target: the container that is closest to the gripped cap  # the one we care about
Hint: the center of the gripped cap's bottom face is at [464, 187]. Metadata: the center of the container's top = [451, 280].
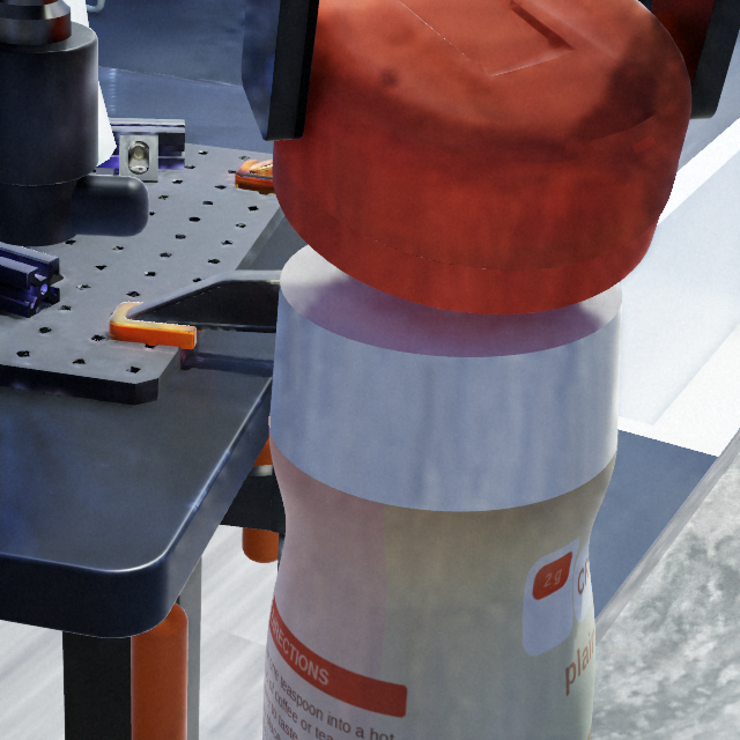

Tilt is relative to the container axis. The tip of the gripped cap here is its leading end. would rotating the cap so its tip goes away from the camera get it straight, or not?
no

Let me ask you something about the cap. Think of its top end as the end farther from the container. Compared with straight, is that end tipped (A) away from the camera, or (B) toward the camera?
B

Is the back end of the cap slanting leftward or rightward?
It slants rightward.

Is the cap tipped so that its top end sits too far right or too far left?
right

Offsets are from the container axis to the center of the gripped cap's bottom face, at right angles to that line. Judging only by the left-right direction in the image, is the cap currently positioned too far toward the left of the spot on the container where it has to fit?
No

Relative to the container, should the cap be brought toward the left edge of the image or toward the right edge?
It should be brought toward the left edge.

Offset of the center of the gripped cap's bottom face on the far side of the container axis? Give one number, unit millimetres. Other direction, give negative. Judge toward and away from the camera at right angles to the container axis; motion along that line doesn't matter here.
-0.5

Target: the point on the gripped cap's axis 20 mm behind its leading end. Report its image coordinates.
[481, 98]

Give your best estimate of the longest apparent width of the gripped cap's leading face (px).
387

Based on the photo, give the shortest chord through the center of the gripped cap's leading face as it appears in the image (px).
230

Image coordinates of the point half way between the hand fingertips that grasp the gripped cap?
[471, 140]

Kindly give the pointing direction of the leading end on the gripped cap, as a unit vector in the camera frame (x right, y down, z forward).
[-0.12, 0.72, 0.68]

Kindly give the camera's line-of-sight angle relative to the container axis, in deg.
67

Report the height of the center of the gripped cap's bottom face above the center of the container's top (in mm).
19.1

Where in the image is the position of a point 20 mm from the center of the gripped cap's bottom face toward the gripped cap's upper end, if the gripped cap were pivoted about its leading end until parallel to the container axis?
[471, 84]

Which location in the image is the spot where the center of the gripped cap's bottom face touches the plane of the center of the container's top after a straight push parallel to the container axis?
[457, 282]
